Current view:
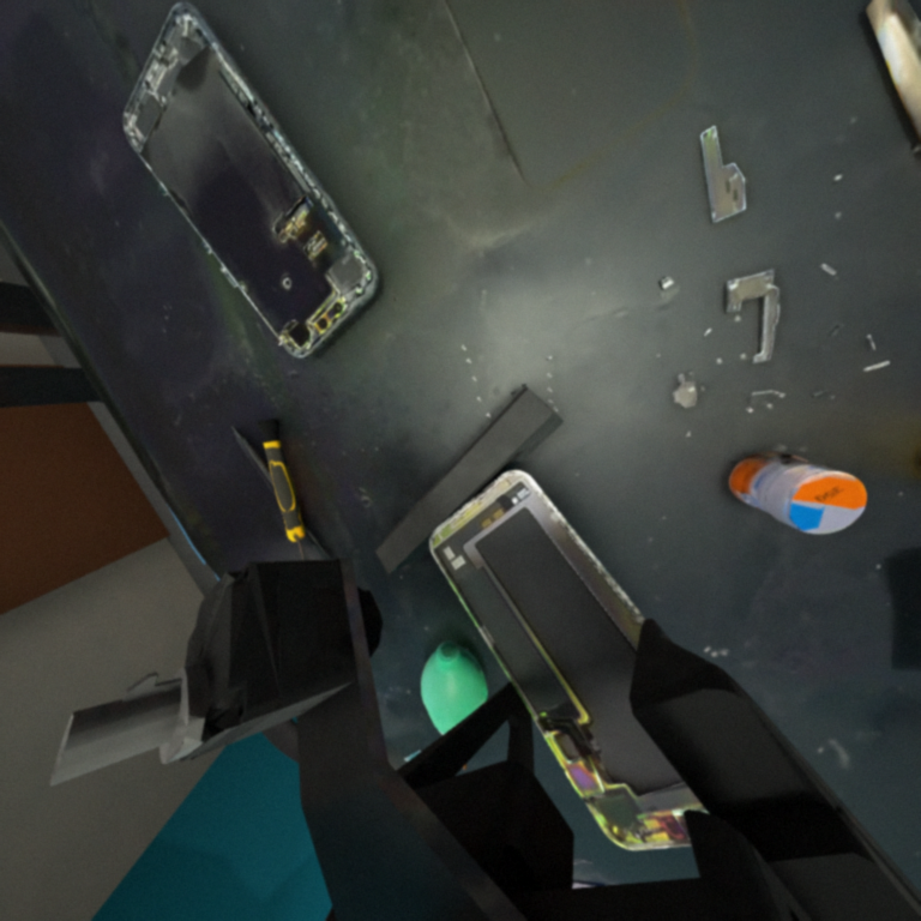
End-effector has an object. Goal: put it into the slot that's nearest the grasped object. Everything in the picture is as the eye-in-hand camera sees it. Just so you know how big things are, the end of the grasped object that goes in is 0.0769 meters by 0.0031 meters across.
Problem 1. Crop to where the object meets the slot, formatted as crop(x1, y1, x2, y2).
crop(230, 351, 800, 921)
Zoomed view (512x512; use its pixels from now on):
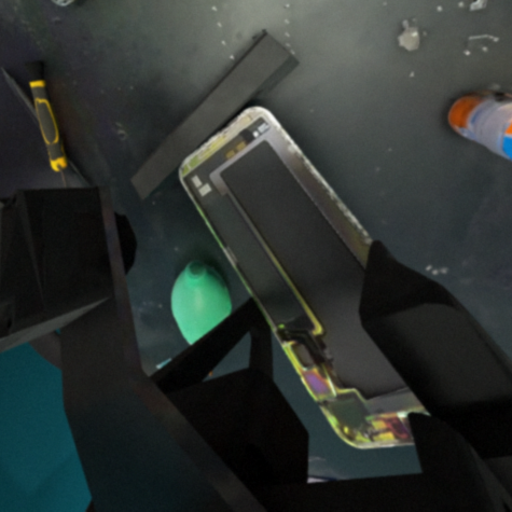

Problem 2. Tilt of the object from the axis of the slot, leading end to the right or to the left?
right

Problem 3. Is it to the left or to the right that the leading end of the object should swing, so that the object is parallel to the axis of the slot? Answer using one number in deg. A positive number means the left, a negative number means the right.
4

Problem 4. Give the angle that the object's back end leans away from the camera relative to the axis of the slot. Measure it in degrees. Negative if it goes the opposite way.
3

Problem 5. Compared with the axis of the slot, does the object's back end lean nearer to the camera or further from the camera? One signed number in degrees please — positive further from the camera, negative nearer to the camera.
3

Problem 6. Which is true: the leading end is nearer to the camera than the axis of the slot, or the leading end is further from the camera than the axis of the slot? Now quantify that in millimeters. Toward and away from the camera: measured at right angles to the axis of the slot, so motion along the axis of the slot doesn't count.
Unclear from this view: somewhere between 15.0 mm nearer and 0.0 mm. A closer look or another angle would help.
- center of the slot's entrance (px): (219, 130)
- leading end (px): (212, 135)
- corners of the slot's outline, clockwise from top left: (179, 167), (260, 88), (264, 89), (185, 165)
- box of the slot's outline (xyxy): [179, 88, 264, 167]
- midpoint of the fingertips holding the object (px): (316, 282)
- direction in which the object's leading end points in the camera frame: [-0.55, -0.78, 0.28]
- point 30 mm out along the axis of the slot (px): (248, 167)
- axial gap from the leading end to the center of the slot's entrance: 2.1 mm
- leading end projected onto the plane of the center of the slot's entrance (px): (210, 133)
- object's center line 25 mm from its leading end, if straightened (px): (237, 168)
